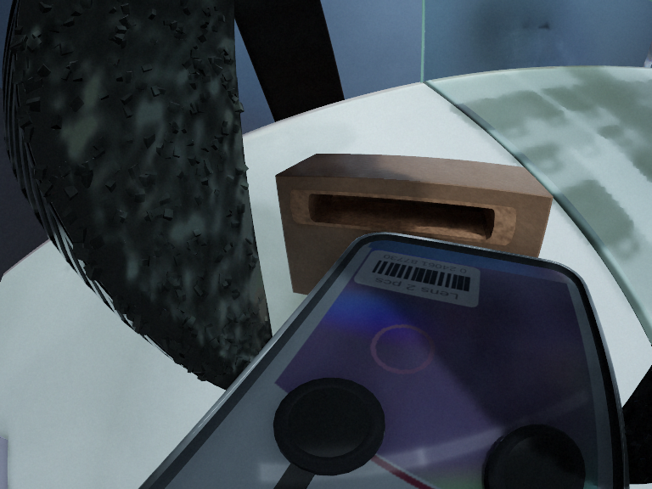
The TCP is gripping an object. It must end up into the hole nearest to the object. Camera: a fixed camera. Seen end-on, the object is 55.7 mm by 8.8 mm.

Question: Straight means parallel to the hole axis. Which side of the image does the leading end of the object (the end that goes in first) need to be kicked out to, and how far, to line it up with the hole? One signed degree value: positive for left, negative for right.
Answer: 6°
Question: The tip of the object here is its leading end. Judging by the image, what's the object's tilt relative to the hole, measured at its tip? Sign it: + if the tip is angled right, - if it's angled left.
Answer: 6°
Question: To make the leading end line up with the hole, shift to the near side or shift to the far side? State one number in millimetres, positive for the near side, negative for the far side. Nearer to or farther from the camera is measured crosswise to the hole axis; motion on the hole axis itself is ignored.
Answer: +2
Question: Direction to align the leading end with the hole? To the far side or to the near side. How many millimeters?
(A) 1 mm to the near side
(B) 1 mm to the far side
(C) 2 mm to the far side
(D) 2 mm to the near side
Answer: D
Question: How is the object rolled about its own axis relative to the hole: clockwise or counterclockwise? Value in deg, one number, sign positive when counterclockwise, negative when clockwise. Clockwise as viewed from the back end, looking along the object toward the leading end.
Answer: -1
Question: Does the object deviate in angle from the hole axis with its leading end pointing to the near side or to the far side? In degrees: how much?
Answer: 1 deg to the near side
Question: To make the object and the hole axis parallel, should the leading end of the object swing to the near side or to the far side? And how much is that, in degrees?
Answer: 1 deg to the far side
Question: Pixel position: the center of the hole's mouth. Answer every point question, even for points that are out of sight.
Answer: (397, 215)
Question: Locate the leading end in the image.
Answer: (471, 259)
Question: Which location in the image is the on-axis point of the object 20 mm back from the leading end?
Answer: (464, 314)
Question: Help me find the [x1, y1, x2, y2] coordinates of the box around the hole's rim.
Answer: [307, 193, 497, 240]
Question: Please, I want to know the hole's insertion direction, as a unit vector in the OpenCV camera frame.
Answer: [0.36, -0.47, 0.81]
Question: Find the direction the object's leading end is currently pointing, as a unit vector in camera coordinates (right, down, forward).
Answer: [0.45, -0.46, 0.76]
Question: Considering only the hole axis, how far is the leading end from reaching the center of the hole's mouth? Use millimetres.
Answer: 16 mm
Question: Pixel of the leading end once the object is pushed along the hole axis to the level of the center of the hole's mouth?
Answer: (467, 229)
